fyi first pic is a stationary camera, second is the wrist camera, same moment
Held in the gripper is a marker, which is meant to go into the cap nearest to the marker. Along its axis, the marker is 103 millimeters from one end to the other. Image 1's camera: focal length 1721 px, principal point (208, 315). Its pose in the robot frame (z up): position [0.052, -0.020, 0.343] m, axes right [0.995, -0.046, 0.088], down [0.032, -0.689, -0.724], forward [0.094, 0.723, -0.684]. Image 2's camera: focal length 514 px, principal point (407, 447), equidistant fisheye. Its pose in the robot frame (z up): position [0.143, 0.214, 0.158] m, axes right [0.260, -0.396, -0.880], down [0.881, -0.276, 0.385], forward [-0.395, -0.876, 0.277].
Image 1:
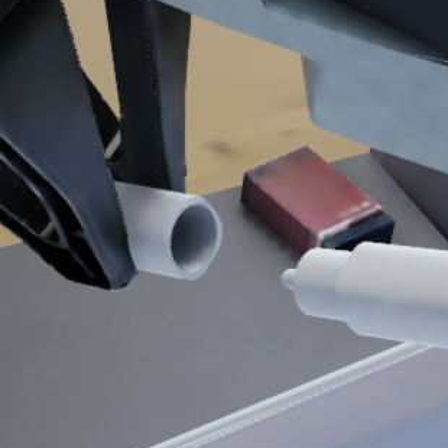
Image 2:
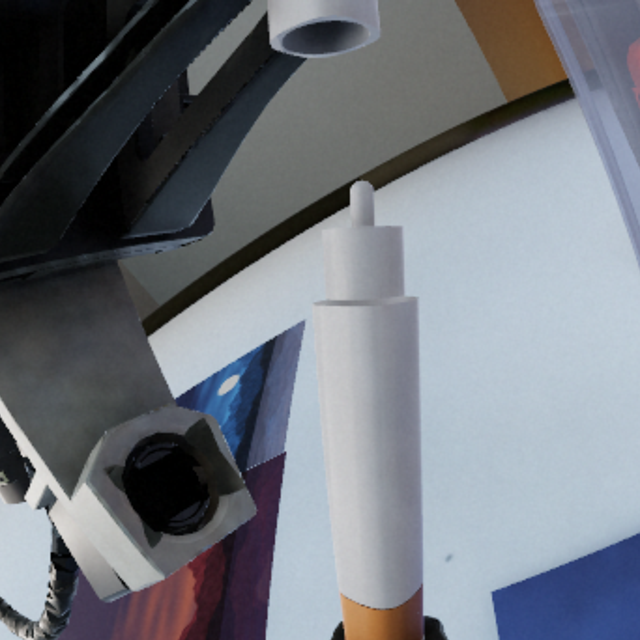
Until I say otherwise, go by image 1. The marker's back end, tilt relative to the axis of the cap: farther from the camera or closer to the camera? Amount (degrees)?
2° closer
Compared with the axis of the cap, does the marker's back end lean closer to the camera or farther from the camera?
closer
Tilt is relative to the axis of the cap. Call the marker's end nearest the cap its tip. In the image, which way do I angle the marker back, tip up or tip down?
Tip up
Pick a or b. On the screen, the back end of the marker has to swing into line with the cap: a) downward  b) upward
a
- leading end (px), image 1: (283, 277)
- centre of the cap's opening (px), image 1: (194, 238)
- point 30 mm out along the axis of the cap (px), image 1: (341, 268)
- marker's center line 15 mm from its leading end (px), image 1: (360, 288)
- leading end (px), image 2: (361, 180)
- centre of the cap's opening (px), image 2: (325, 38)
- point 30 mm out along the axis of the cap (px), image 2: (347, 259)
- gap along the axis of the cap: 20.0 mm
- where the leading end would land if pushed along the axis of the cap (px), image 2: (347, 41)
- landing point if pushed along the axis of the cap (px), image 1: (188, 257)
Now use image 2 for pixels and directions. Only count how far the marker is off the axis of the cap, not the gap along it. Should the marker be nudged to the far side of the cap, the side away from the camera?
No
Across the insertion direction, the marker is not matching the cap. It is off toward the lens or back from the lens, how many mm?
Back from the lens, 1.7 mm.
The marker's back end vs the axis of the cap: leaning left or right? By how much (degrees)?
4° left
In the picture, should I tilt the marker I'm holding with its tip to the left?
Yes
